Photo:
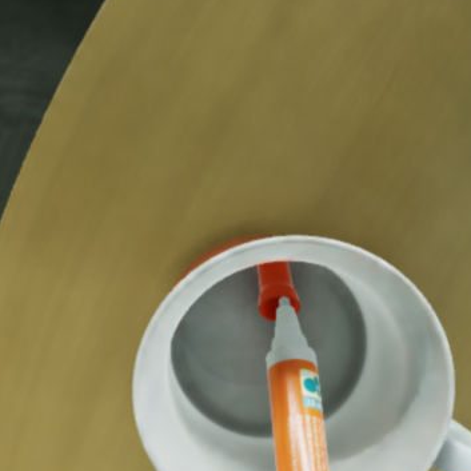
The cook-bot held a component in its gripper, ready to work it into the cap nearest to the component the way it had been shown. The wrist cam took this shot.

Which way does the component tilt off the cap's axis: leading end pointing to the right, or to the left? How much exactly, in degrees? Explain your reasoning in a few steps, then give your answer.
Leading end at (283, 298)
50 mm back along its center line: (298, 424)
If it were straight, that would be at (301, 416)
The difference has a component of 4.2 px to the left
At about 3.19 px/mm, that's 4.2 / 3.19 = 1.3 mm
Its back end leans asin(1.3 / 50) = 1° that way, so its leading end points to the right
Final answer: 1 degree right
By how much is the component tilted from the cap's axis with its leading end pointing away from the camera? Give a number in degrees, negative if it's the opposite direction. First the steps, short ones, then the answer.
If it were straight, the component would be seen about 48° from end-on
It's seen about 54° from end-on
Its back end leans 54 - 48 = 6° further from the camera, so its leading end points nearer to the camera
Final answer: -6
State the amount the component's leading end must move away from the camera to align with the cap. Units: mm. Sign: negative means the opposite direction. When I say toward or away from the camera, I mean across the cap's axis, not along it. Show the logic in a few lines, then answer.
Leading end at (283, 298), cap at (279, 308)
Gap along the axis ≈ 3.2 mm
Pushed straight in, it lands at (282, 292)
Its miss has a component of 15.6 px nearer to the camera
Scale that way ≈ 1.8 px/mm
Offset = 15.6 / 1.8 = 8.7 mm
Final answer: +8.7
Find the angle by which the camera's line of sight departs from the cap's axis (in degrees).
49
